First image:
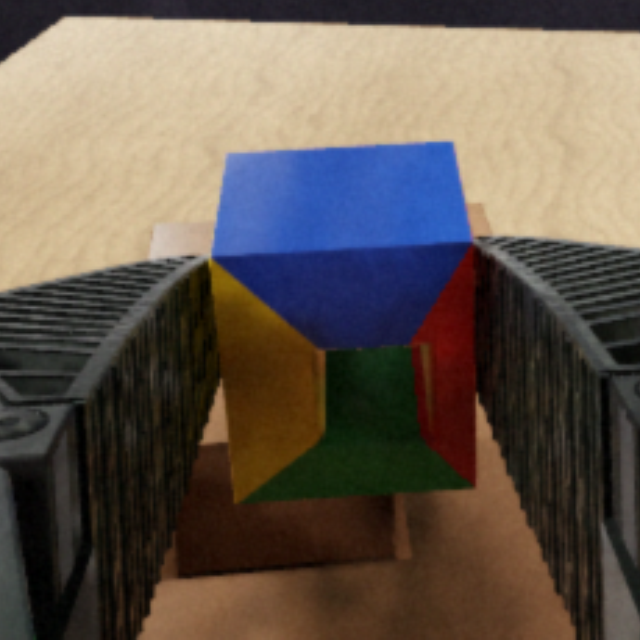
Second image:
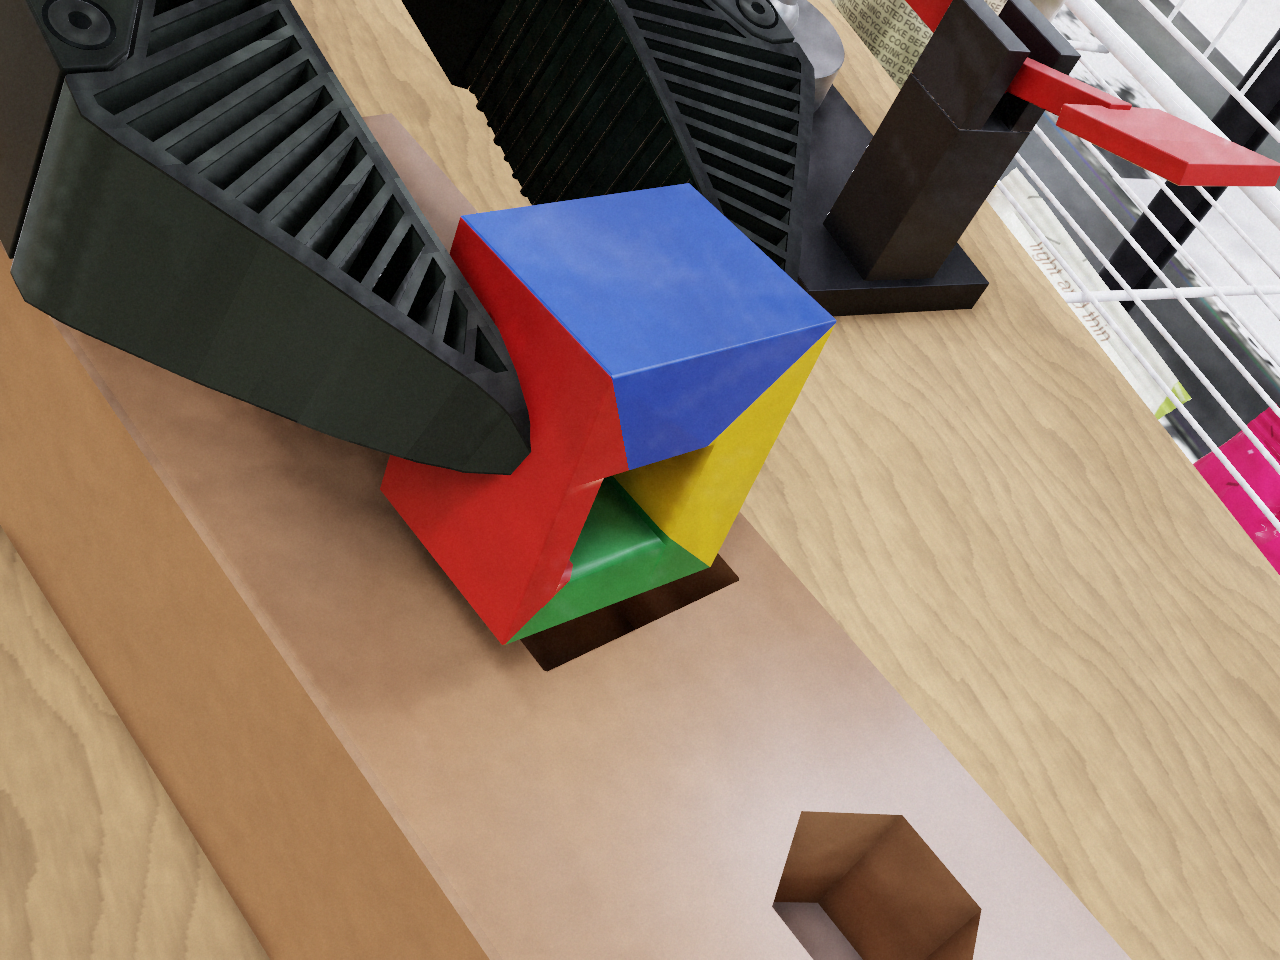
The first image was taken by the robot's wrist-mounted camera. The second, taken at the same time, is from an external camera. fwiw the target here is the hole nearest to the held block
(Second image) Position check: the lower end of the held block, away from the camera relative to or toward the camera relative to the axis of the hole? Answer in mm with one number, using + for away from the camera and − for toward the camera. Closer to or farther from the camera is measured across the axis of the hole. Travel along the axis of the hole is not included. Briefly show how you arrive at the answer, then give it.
The second image: bottom at x=548, y=529, hole at x=582, y=542
The first image: bottom at x=354, y=430, hole at x=281, y=498
Let g be the gap along the axis, d the offset away from the second image's camera, and s the offset to the right in the second image
s ≈ -4.1 mm
In the second image it looks -0.6 mm out along the axis: 0.71 g + 0.71 d + 0.01 s = -0.6
In the first image it looks 7.4 mm out along the axis: 0.79 g - 0.3 d + 0.54 s = 7.4
Solving: g = 8.6 mm, d = -9.4 mm
Answer: -9.4
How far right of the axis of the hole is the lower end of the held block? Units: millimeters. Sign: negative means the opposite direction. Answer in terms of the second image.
-4.1
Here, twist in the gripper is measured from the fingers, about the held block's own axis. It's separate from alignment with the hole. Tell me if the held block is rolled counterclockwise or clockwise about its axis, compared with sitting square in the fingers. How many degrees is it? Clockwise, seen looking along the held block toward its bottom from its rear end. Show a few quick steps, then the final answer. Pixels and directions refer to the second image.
Across its bottom, its midline runs from x=488, y=458 to x=613, y=605
Square in the fingers, that would run from x=488, y=458 to x=613, y=605
So it's rolled about 0°
Answer: 0 deg
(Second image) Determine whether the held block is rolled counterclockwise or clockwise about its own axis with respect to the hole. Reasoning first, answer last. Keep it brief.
Across its bottom, its midline runs from x=488, y=458 to x=613, y=605
Matched to the hole, that would run from x=484, y=459 to x=616, y=603
So it's rolled about 3° clockwise
Answer: Clockwise
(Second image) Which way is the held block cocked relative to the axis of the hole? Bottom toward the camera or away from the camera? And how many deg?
Toward, 4 deg
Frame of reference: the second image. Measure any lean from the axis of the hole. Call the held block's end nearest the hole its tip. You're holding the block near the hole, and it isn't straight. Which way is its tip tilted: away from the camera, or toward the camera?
toward
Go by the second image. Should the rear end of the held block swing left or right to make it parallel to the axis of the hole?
Right
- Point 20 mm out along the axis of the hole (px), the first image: x=273, y=366
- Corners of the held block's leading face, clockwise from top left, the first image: x=246, y=377, x=458, y=364, x=477, y=490, x=234, y=505
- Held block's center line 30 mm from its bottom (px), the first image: x=343, y=235
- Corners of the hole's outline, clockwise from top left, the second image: x=414, y=501, x=614, y=432, x=740, y=579, x=545, y=672
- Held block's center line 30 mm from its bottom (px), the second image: x=634, y=317
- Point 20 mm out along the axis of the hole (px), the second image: x=643, y=429
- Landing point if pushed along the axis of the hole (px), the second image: x=524, y=576
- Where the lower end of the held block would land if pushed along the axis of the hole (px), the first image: x=356, y=485
